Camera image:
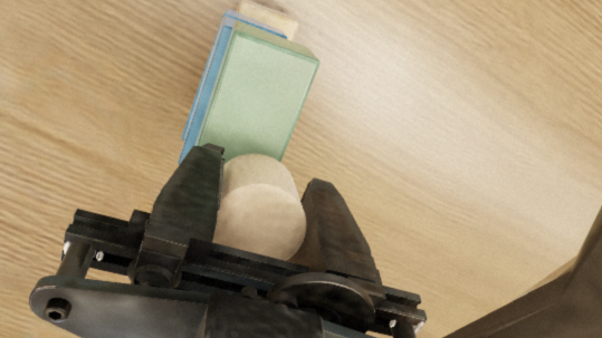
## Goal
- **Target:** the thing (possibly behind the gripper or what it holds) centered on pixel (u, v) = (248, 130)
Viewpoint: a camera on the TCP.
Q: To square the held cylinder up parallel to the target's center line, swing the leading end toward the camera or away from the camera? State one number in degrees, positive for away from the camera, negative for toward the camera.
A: -3.3
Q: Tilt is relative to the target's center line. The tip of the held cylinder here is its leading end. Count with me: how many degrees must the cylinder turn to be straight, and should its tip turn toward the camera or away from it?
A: 3.3 degrees, toward the camera.
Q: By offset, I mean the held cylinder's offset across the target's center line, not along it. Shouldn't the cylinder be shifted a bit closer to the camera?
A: Yes
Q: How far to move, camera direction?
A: 22.9 mm toward the camera.
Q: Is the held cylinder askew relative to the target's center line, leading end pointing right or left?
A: left
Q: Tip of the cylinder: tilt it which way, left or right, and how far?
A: 1.7° to the right
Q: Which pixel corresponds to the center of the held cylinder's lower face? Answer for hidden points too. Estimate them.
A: (253, 192)
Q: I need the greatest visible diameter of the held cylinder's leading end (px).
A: 84 px
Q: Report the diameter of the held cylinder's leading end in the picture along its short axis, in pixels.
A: 77 px
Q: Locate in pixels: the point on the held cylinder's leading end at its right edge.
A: (295, 189)
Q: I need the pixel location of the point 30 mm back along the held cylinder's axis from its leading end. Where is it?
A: (258, 228)
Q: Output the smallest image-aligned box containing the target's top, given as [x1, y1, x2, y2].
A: [181, 28, 321, 217]
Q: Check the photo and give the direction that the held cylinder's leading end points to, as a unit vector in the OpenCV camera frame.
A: [-0.12, -0.36, 0.93]
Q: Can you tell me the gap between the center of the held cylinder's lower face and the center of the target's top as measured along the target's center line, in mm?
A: 1.8 mm
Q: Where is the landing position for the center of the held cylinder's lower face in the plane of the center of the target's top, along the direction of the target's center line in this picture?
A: (253, 190)
